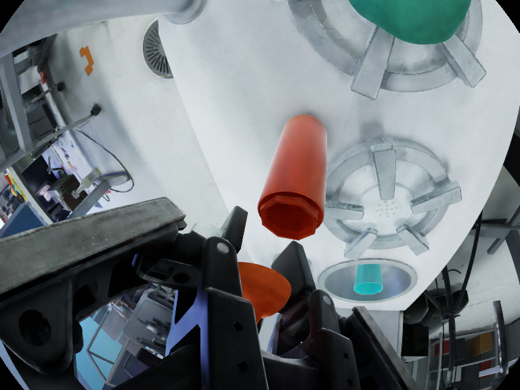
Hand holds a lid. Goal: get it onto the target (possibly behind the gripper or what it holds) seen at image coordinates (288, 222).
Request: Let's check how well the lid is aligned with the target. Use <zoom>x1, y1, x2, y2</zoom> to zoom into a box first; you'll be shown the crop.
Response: <zoom>170, 160, 360, 350</zoom>
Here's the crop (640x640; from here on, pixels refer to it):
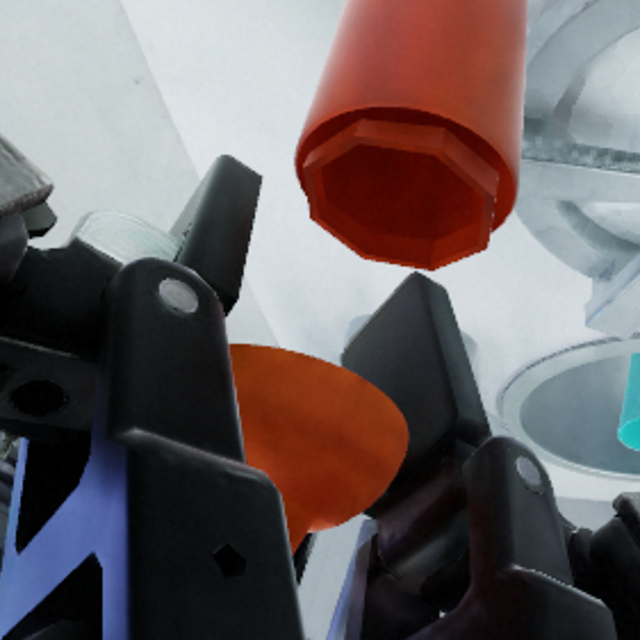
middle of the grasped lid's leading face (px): [274, 423]
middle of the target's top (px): [397, 209]
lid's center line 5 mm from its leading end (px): [265, 455]
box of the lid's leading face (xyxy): [145, 337, 408, 487]
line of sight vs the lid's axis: 59°
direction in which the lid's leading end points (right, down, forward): [0.18, -0.53, 0.83]
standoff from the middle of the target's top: 33 mm
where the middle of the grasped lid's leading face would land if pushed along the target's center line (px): [343, 234]
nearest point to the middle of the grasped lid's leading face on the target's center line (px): [333, 414]
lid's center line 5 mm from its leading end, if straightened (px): [261, 456]
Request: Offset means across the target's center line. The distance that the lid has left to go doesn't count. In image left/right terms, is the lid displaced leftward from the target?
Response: Yes
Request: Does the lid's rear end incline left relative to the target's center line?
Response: no
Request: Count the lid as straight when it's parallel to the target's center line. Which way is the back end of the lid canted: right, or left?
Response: It's canted right.
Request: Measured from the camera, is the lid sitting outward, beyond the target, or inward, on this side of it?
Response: Outward
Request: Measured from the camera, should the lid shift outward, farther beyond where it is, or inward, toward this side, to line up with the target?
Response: Inward
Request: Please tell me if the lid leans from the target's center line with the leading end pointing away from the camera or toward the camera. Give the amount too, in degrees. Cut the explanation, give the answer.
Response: away, 12°
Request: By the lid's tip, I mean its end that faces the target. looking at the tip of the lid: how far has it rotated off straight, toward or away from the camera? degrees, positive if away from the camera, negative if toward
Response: +12°
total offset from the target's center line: 12 mm
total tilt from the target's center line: 13°
